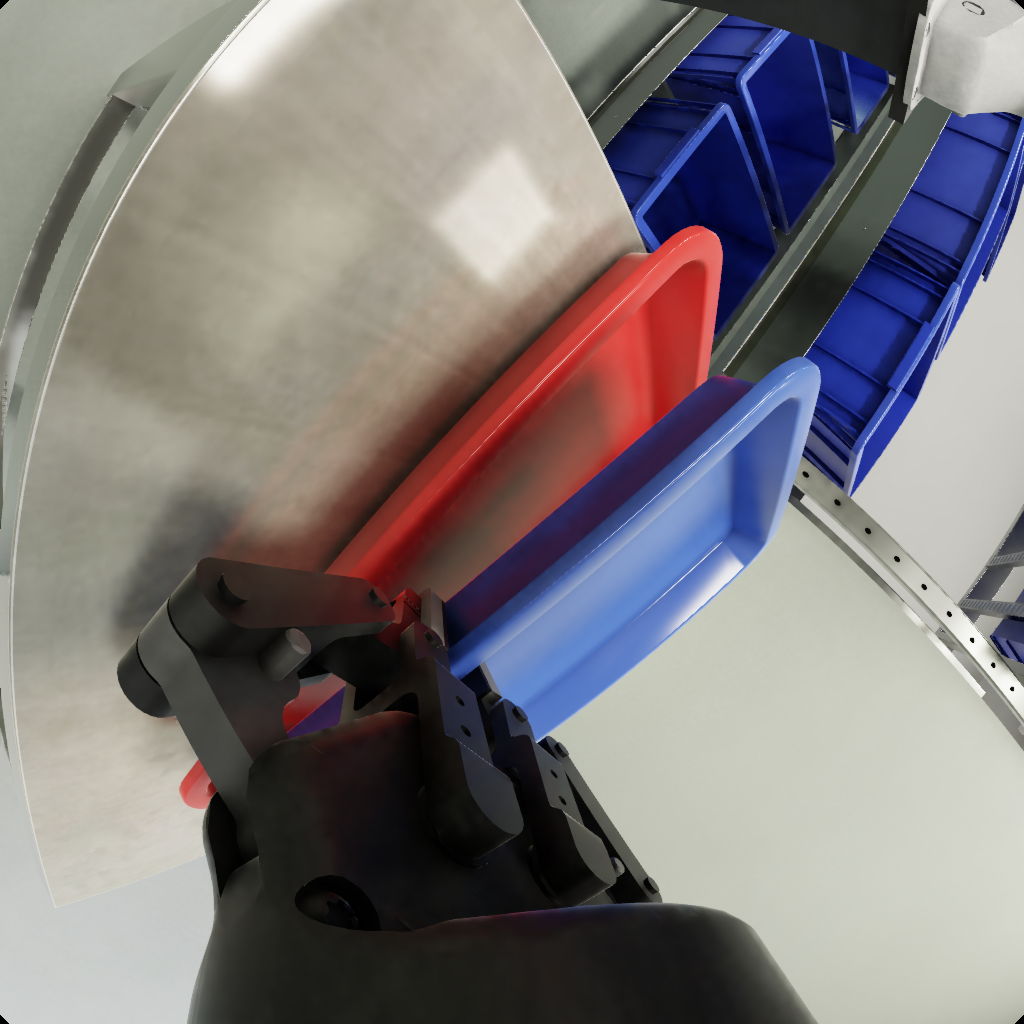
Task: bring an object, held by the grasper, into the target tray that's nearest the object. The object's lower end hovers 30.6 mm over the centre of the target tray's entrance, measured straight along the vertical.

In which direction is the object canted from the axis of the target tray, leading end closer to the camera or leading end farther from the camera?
Farther

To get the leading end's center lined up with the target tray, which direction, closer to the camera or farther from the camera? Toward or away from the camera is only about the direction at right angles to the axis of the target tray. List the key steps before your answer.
Leading end at (544, 631), target tray at (506, 597)
Gap along the axis ≈ 30.6 mm
Pushed straight in, it lands at (505, 591)
Its miss has a component of 5.3 px closer to the camera
Scale that way ≈ 0.49 px/mm
Offset = 5.3 / 0.49 = 10.8 mm
Answer: Farther

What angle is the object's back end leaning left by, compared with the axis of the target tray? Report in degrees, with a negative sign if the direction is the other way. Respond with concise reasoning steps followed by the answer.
Leading end at (544, 631)
20 mm back along its center line: (567, 662)
If it were straight, that would be at (571, 659)
The difference has a component of 5.1 px left
At about 1.97 px/mm, that's 5.1 / 1.97 = 2.6 mm
Its back end leans asin(2.6 / 20) = 7° that way, so its leading end points right
Answer: +7

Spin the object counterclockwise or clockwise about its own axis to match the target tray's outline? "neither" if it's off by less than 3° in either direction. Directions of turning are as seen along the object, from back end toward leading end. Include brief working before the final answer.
Across its leading end, its midline runs from (374, 761) to (730, 468)
Matched to the target tray, that would run from (376, 761) to (731, 466)
So it's rolled about 1° clockwise
Answer: neither

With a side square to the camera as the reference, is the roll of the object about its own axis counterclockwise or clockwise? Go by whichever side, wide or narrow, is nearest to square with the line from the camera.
Counterclockwise
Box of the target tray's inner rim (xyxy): [184, 239, 709, 814]
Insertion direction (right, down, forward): [-0.67, -0.64, 0.37]
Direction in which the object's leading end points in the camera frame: [-0.55, -0.68, 0.49]
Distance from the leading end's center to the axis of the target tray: 11.1 mm
